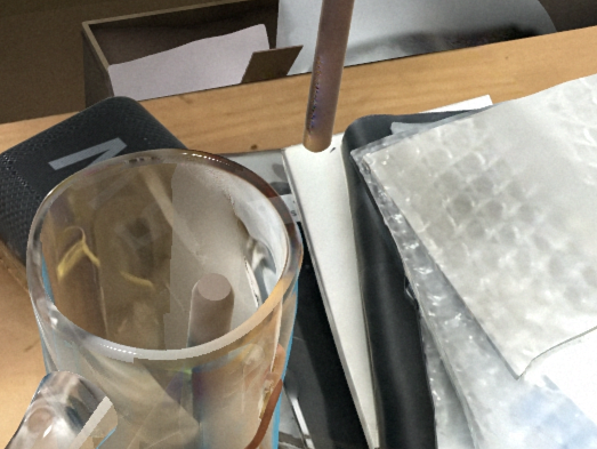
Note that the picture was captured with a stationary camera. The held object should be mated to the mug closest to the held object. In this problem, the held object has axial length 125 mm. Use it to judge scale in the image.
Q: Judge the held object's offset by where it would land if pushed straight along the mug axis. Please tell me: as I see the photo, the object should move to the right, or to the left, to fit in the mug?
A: To the left
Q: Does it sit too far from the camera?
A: Yes.
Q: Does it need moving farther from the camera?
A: No.
